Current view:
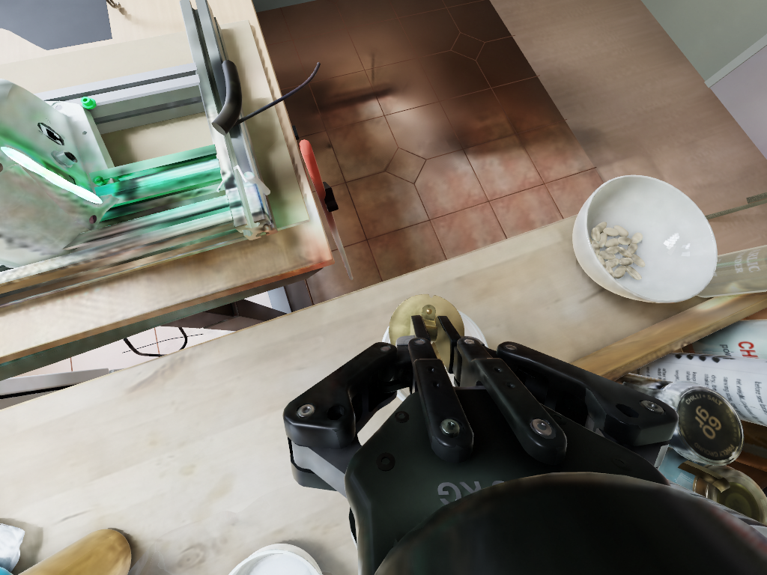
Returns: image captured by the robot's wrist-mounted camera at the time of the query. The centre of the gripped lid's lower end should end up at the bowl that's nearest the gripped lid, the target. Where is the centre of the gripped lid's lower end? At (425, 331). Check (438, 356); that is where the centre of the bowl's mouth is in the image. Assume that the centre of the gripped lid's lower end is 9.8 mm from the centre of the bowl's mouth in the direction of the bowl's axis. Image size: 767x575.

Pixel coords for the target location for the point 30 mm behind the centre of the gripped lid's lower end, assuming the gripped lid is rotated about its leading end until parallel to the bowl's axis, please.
(435, 329)
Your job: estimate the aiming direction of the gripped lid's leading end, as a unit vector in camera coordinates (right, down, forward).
[0.10, 0.10, 0.99]
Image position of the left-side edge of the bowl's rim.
(388, 356)
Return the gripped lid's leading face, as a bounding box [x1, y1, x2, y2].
[388, 294, 464, 368]
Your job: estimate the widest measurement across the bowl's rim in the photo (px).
106 px
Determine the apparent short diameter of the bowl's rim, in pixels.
99 px
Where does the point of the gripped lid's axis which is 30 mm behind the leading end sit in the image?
(429, 334)
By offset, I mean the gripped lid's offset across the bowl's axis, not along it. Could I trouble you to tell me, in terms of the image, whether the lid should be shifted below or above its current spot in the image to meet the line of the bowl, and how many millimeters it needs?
Below, 21 mm
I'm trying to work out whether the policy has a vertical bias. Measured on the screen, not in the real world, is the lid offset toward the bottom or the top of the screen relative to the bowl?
Top
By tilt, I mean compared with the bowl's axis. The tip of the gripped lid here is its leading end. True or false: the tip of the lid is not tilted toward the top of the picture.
False
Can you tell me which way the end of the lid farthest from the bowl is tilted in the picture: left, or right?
Left
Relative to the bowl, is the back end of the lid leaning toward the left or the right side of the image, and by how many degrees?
Toward the left side, 9 degrees
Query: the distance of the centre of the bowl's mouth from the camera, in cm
21.1 cm
